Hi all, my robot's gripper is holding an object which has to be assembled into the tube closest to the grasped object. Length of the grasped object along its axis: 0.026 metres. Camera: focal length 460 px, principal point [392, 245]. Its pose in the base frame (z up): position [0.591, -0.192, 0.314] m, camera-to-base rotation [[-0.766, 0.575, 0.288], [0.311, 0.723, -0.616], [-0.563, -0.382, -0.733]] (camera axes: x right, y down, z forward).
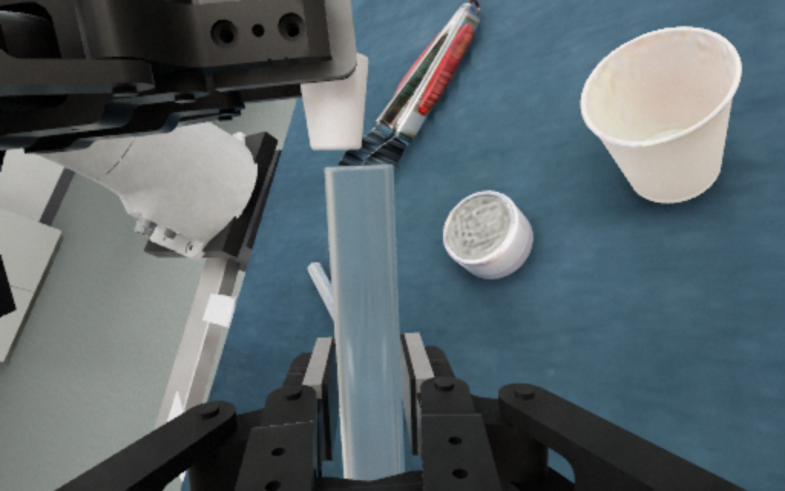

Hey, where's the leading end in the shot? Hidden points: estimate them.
[336, 149]
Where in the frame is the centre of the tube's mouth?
[358, 165]
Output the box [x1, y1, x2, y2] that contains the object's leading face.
[310, 148, 361, 149]
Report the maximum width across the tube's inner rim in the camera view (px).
61 px
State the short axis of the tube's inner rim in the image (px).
1 px
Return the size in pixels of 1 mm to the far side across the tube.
0.1
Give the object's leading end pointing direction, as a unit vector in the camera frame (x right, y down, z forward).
[0.02, 0.98, 0.20]
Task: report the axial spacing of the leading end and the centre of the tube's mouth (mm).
5 mm
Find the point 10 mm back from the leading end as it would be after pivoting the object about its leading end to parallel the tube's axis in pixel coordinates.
[334, 115]
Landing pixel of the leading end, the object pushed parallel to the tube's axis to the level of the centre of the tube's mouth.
[337, 166]
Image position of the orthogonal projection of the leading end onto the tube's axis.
[357, 148]
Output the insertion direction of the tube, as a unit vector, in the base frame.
[0.59, 0.62, -0.53]
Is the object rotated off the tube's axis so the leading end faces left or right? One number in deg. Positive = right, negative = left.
-1
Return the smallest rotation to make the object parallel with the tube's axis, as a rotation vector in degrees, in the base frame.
[1, 0, 1]
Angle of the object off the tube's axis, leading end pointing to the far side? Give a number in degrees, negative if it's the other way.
1
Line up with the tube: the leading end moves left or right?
right
